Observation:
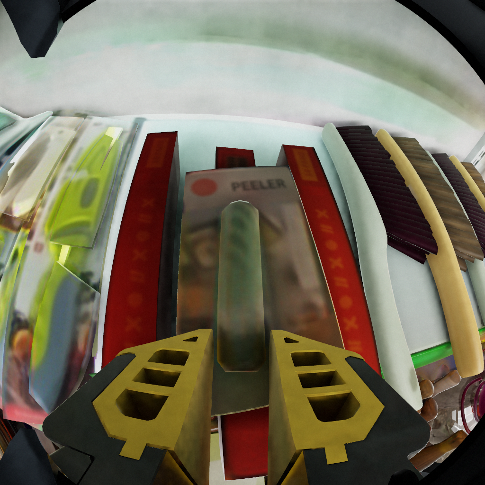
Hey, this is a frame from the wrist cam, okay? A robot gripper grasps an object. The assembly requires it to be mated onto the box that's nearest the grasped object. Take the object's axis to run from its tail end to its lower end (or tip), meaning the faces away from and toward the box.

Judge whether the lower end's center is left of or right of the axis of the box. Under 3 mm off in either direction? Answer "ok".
ok

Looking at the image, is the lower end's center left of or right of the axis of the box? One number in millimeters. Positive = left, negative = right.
0

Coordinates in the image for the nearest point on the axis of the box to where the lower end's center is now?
(244, 266)

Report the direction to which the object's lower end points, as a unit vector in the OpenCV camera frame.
[0.00, 0.53, 0.85]

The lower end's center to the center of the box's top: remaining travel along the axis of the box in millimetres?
6 mm

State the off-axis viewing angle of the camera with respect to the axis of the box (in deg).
26 degrees

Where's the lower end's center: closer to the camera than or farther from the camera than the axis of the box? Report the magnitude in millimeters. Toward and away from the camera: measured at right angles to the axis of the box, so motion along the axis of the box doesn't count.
0 mm

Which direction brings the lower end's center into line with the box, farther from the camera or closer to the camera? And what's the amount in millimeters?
0 mm

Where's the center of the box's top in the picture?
(243, 271)

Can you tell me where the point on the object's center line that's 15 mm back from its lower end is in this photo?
(245, 251)

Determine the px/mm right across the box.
1.9

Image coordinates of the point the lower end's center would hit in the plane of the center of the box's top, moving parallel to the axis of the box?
(243, 272)

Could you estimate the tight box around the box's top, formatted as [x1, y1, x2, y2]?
[214, 146, 291, 481]

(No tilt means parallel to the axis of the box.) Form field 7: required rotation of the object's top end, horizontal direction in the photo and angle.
Right, 7°

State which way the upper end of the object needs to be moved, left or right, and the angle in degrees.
Right, 7 degrees

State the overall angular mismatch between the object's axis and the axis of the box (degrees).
7 degrees
